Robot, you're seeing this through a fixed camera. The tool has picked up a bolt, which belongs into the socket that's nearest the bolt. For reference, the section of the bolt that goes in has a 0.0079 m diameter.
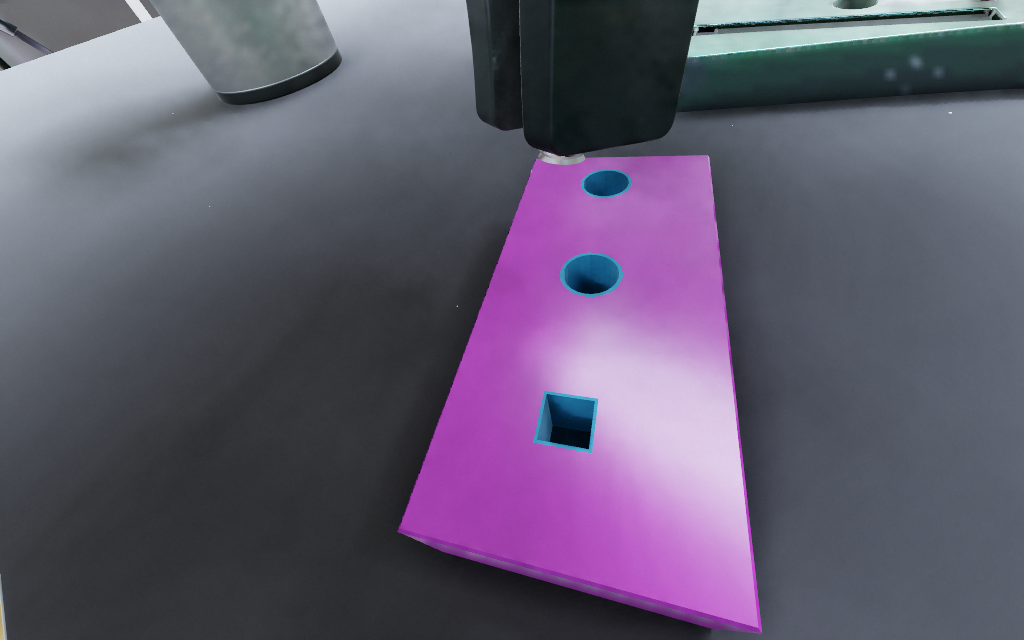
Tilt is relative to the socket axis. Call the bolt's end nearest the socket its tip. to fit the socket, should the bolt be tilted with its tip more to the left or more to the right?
right
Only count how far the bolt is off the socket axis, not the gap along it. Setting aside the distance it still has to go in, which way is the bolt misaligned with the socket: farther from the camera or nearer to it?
Farther
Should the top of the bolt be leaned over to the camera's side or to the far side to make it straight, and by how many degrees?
To the camera's side, 11.9 degrees.
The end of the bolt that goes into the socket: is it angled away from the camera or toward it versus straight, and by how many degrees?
Toward the camera, 11.9°
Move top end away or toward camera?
toward
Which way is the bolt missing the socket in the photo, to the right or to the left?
It's missing it to the left.
